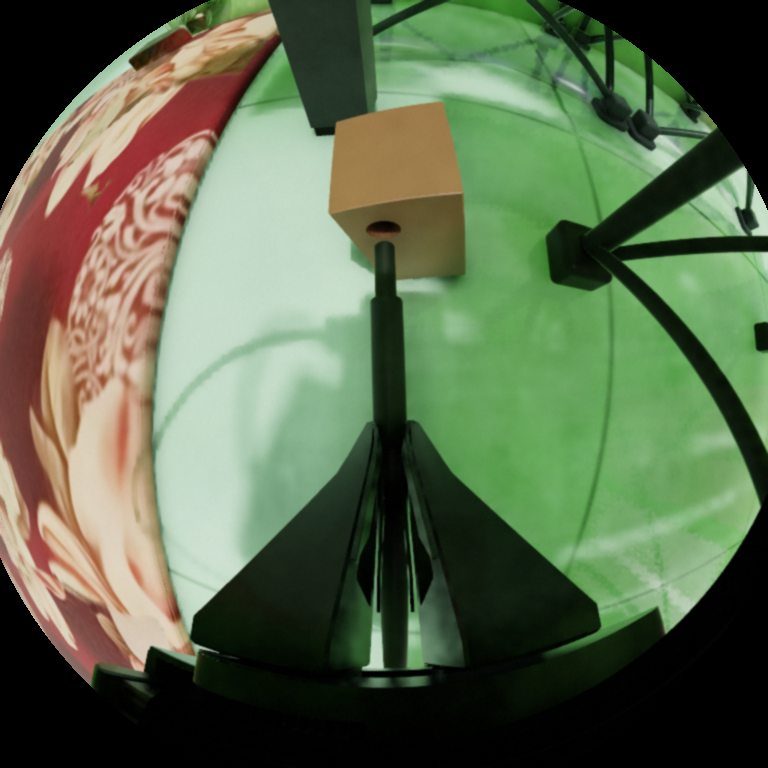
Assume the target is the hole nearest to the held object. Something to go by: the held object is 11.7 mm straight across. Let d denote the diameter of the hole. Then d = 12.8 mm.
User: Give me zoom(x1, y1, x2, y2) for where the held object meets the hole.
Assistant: zoom(310, 190, 490, 370)
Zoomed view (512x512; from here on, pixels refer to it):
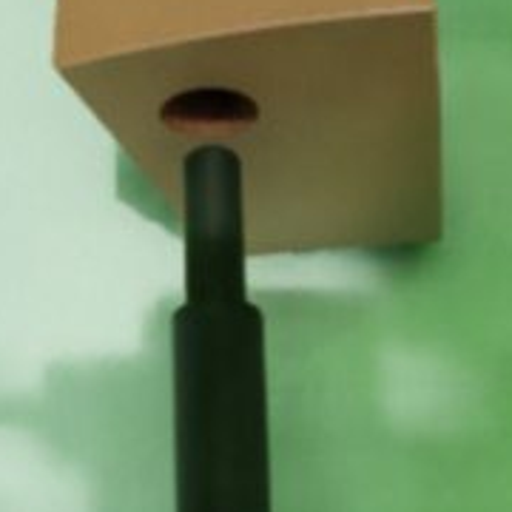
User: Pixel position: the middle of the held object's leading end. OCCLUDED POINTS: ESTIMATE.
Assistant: (211, 157)
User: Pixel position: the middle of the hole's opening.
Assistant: (209, 113)
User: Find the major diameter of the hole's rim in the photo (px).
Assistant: 100 px
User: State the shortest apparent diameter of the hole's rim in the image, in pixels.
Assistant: 49 px
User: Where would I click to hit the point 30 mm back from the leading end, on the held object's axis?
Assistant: (218, 369)
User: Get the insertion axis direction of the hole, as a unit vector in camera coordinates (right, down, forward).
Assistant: [-0.02, -1.00, 0.01]
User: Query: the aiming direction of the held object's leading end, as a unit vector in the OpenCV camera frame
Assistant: [-0.03, -1.00, 0.04]
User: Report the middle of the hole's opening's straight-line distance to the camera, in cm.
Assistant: 11.1 cm
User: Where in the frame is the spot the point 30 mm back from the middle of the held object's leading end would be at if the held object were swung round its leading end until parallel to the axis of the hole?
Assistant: (217, 370)
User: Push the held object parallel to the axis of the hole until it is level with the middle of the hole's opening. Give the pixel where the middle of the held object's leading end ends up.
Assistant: (210, 133)
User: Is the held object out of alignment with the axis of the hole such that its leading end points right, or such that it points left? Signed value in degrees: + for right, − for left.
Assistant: 0
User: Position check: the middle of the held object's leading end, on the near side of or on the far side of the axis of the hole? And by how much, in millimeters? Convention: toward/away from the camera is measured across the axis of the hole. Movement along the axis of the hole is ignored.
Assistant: Far side, 5.5 mm
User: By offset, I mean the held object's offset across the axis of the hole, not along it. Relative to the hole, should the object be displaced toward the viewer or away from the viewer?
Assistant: Toward the viewer
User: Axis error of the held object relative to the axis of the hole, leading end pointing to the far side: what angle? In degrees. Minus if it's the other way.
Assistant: 2
